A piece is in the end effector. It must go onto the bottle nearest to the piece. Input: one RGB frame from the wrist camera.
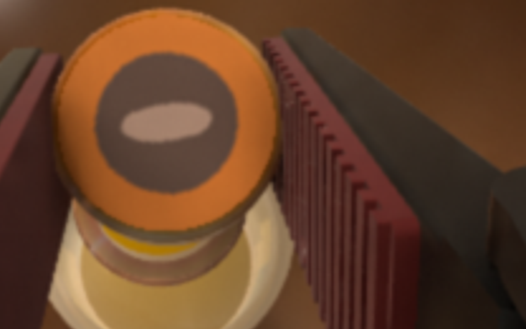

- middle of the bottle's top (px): x=160, y=193
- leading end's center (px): x=168, y=138
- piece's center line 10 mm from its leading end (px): x=167, y=127
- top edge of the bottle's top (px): x=160, y=109
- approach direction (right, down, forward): [-0.01, 0.18, 0.98]

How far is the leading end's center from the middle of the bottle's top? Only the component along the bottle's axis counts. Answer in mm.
Unclear from nearly end-on: probably 27 to 43 mm. A look from the side would help.
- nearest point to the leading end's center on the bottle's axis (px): x=157, y=153
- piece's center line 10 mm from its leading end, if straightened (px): x=168, y=120

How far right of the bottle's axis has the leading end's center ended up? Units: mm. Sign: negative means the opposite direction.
2

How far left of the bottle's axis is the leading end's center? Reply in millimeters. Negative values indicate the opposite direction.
-2

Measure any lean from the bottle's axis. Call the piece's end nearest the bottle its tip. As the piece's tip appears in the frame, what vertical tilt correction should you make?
Tip tilted down

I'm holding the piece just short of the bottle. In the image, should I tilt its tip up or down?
Down

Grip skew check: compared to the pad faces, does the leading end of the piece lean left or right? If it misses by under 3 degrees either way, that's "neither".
neither

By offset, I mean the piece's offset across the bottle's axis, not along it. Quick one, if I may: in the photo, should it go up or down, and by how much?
Down, 2 mm

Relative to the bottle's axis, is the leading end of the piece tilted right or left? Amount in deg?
right, 1 degree
